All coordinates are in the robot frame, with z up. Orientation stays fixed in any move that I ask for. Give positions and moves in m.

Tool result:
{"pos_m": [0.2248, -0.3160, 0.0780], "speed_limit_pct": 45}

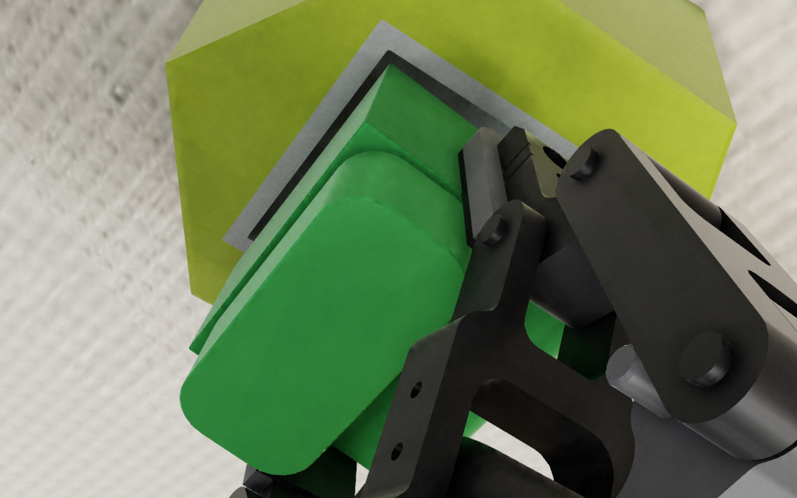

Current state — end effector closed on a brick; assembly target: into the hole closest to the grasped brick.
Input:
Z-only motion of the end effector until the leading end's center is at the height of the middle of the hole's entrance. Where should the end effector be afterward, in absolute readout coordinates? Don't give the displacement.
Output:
[0.2248, -0.3160, 0.0676]
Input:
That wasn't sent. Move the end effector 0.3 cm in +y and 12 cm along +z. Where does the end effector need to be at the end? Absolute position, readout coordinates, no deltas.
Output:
[0.2248, -0.3130, 0.1980]
